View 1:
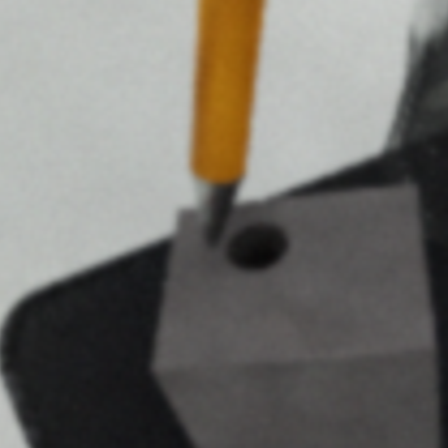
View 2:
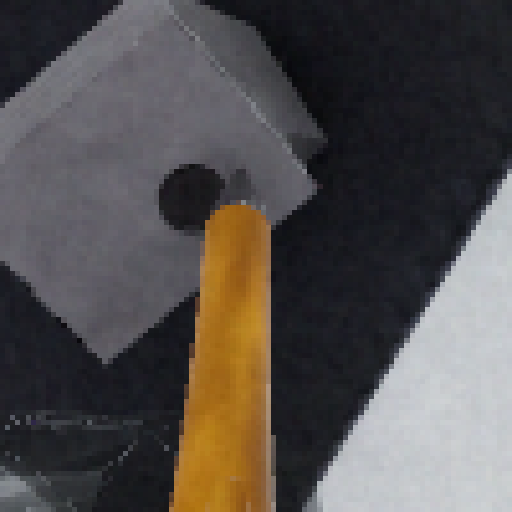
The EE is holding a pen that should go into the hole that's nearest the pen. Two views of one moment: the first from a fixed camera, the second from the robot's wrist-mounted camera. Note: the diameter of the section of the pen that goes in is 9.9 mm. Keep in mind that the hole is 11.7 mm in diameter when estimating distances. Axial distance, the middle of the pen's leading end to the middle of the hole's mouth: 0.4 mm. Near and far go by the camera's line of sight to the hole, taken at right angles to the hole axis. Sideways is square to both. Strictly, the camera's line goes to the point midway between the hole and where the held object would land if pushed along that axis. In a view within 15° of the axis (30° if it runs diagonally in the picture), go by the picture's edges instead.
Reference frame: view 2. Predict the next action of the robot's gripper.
Swing the pen's back end 14° right and 9° toward the camera, pivoting on its leading end. Move the pen 8.8 mm left. Then guide it straight in.
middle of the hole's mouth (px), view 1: (257, 246)
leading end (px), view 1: (212, 243)
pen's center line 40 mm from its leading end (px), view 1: (226, 55)
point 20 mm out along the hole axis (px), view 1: (233, 166)
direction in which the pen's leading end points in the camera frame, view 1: [-0.13, 0.74, 0.66]
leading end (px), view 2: (240, 173)
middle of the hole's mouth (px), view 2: (193, 199)
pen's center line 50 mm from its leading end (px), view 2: (231, 357)
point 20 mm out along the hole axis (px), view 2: (207, 234)
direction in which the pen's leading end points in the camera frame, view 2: [0.09, -0.61, 0.78]
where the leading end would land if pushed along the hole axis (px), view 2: (240, 173)
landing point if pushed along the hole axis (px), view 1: (212, 244)
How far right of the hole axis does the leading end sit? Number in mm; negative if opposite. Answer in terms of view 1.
-7.7
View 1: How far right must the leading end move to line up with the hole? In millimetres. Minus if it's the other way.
7.7
